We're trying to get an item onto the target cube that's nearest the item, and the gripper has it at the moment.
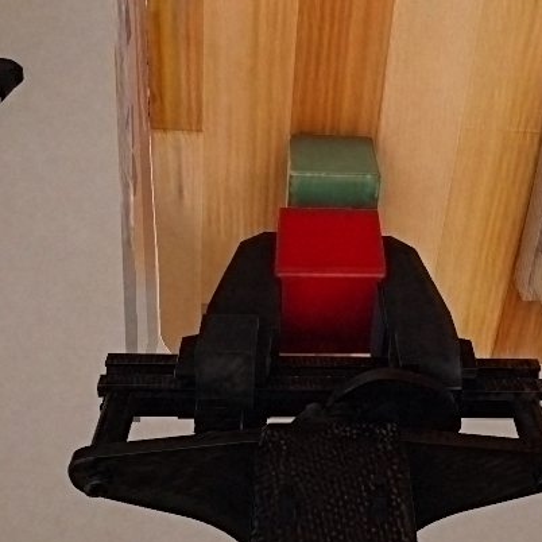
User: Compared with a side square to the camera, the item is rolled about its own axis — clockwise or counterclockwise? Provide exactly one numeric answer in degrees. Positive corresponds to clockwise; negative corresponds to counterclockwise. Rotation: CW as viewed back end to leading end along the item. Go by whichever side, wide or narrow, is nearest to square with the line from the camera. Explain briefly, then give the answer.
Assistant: Across its leading end, its midline runs from (278, 246) to (373, 248)
Square to the camera, that would run from (278, 249) to (373, 245)
So it's rolled about 4° clockwise
Answer: 4
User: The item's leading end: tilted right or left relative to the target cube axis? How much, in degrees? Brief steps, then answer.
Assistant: Leading end at (326, 247)
20 mm back along its center line: (327, 293)
If it were straight, that would be at (329, 289)
The difference has a component of 2.1 px left
At about 3.7 px/mm, that's 2.1 / 3.7 = 0.6 mm
Its back end leans asin(0.6 / 20) = 2° that way, so its leading end points right
Answer: 2° right
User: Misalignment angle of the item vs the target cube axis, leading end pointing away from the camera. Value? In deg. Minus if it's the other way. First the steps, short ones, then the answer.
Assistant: Leading end at (326, 247)
20 mm back along its center line: (327, 293)
If it were straight, that would be at (329, 289)
The difference has a component of 3.5 px away from the camera
At about 2.95 px/mm, that's 3.5 / 2.95 = 1.2 mm
Its back end leans asin(1.2 / 20) = 3° that way, so its leading end points towards the camera
Answer: -3
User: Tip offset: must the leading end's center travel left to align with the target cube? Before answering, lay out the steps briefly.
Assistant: Leading end at (326, 247), target cube at (332, 214)
Gap along the axis ≈ 22.0 mm
Pushed straight on, it lands at (323, 208)
Its miss has a component of 8.7 px left
Scale that way ≈ 3.09 px/mm
Offset = 8.7 / 3.09 = 2.8 mm
Answer: No
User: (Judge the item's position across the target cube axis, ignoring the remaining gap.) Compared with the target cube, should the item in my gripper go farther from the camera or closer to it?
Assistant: It should go farther from the camera.
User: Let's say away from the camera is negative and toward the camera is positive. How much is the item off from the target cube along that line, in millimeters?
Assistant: +2.4 mm
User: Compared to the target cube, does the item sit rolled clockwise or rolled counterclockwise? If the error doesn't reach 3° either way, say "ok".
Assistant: ok
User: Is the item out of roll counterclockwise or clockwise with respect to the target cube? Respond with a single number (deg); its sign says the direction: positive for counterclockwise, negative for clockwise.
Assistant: 1
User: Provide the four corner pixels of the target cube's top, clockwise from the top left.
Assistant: (288, 171), (382, 174), (373, 253), (284, 252)
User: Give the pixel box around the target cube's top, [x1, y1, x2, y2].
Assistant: [284, 171, 382, 253]
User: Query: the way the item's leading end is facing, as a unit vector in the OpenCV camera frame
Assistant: [-0.08, -0.51, 0.86]
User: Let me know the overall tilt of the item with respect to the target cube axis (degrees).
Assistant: 4
